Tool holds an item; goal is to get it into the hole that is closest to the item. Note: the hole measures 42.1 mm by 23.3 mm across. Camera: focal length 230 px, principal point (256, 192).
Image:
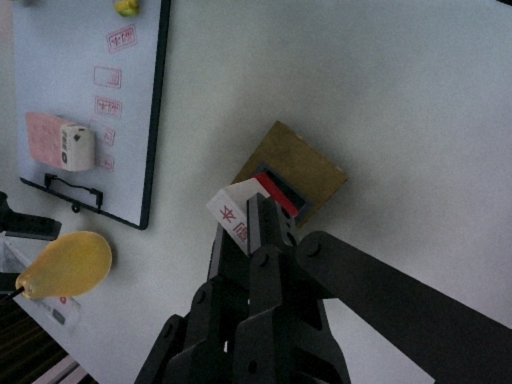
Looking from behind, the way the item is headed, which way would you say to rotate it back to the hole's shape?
Counterclockwise.

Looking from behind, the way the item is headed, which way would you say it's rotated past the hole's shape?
Clockwise.

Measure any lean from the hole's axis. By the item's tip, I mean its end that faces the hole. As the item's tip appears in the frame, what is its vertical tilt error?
Tip tilted down

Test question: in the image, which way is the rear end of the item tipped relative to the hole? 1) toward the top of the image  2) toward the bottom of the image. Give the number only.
1
